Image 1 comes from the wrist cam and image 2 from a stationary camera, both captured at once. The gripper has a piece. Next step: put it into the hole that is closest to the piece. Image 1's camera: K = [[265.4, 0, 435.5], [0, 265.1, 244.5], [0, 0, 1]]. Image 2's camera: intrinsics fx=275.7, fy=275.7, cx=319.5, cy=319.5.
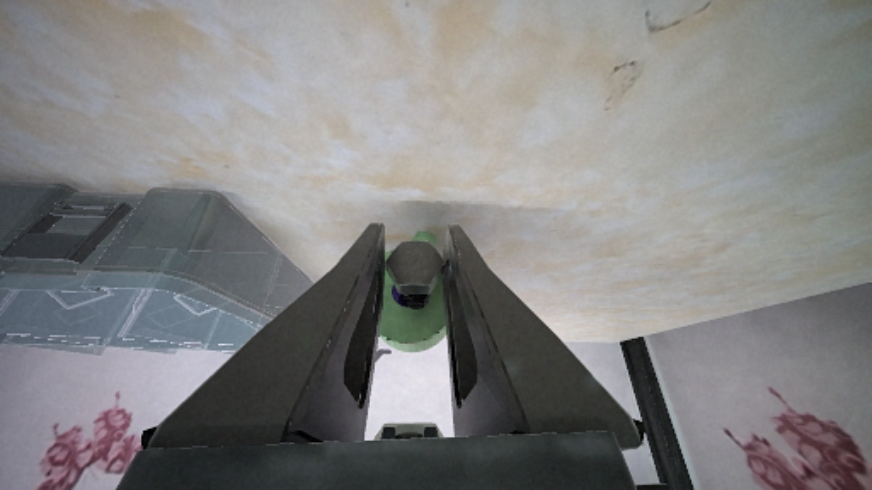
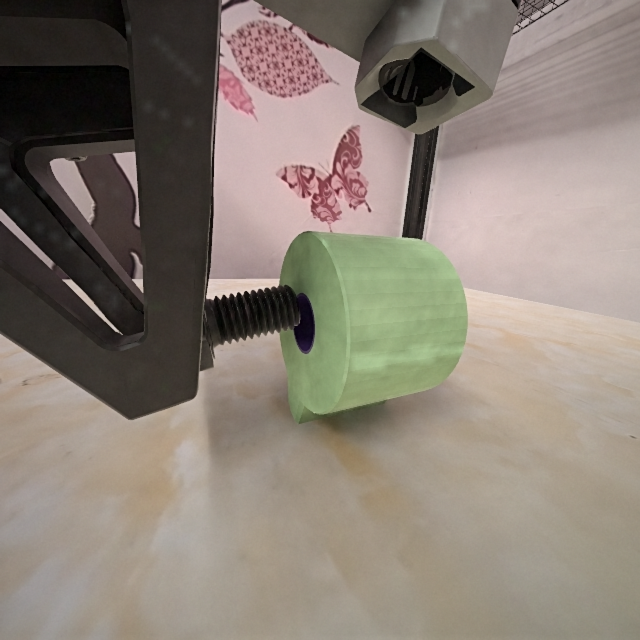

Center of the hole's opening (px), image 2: (302, 323)
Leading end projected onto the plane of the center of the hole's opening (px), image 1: (417, 298)
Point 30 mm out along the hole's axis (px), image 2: (190, 332)
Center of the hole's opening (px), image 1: (409, 290)
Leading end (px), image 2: (293, 305)
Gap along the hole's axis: 1.4 mm
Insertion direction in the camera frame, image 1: [-0.01, 0.48, 0.88]
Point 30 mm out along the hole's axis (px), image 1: (403, 266)
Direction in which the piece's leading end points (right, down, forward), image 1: [-0.04, 0.60, 0.80]
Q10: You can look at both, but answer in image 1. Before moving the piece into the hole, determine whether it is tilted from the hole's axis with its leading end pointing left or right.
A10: Left
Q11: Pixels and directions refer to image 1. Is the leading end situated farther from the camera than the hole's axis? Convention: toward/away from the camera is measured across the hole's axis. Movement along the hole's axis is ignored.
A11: No
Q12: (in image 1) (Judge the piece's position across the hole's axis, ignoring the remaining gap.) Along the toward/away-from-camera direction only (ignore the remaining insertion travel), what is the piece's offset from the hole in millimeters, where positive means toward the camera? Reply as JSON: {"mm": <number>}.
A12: {"mm": 5.5}
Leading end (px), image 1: (417, 297)
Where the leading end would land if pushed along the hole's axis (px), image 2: (297, 305)
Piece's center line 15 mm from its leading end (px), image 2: (243, 315)
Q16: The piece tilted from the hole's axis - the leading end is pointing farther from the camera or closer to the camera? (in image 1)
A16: Closer
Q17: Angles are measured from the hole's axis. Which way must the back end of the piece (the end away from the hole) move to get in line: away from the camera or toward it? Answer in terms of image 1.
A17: Toward it
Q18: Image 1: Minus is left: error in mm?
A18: 3.3 mm
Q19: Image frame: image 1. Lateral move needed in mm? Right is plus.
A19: -3.3 mm
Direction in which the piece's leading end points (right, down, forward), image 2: [0.91, -0.20, 0.36]
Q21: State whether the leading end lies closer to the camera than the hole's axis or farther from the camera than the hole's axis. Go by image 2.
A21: Farther
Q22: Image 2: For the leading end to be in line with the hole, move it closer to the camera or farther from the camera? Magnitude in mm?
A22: 3.2 mm closer
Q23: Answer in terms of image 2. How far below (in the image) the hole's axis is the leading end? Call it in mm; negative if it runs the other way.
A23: -5.5
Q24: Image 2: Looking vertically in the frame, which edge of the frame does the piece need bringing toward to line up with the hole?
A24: The bottom edge
